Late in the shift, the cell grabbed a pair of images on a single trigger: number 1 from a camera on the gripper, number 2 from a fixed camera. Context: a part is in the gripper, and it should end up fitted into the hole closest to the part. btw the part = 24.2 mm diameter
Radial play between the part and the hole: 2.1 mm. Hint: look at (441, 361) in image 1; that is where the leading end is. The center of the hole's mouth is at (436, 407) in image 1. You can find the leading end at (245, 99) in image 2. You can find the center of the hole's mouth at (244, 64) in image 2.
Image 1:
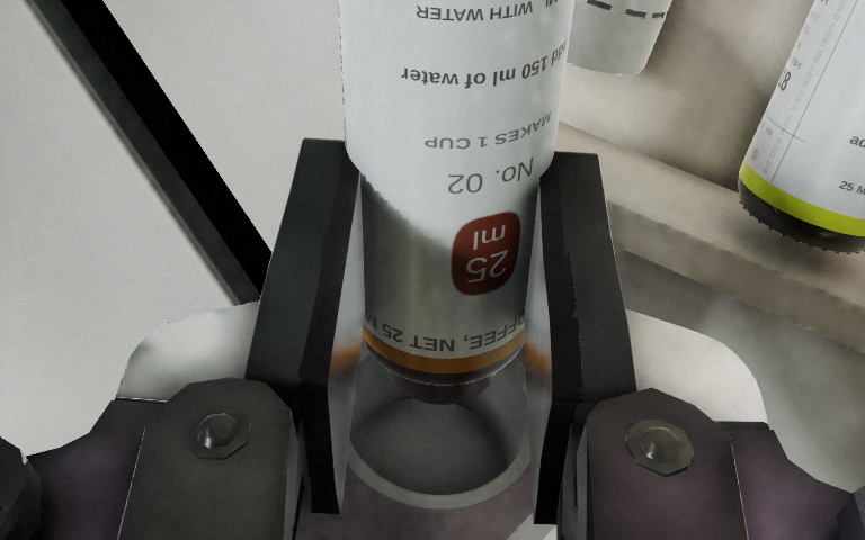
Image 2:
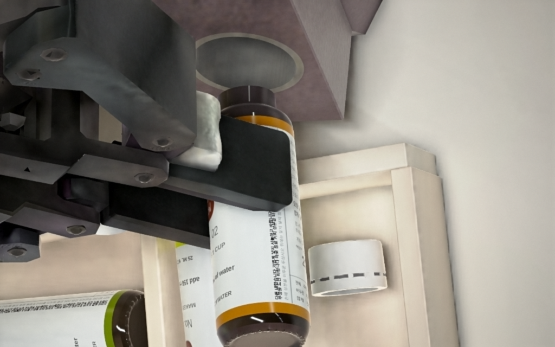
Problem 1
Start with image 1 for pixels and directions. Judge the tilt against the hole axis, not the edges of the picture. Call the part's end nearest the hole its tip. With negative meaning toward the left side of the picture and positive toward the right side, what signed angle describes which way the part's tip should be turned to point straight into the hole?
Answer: -4.6°
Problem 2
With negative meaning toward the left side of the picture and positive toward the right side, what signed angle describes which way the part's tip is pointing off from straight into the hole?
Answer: +4.6°
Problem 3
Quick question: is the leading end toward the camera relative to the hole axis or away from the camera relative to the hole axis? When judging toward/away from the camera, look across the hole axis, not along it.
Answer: away
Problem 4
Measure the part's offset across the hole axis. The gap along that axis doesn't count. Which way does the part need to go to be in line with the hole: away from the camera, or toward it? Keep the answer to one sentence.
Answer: It needs to go toward the camera.
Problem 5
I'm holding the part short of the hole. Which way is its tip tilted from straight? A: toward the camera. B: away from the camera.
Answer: A
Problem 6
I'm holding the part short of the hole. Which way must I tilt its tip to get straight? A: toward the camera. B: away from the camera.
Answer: B
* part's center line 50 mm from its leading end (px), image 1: (453, 44)
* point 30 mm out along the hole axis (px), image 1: (455, 288)
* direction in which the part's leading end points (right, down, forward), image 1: [-0.02, 0.75, 0.66]
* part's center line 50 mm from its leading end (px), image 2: (259, 271)
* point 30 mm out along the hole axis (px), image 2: (232, 161)
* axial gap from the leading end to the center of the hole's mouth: 10.4 mm
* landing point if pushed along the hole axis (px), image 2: (249, 66)
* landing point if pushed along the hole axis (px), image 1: (435, 398)
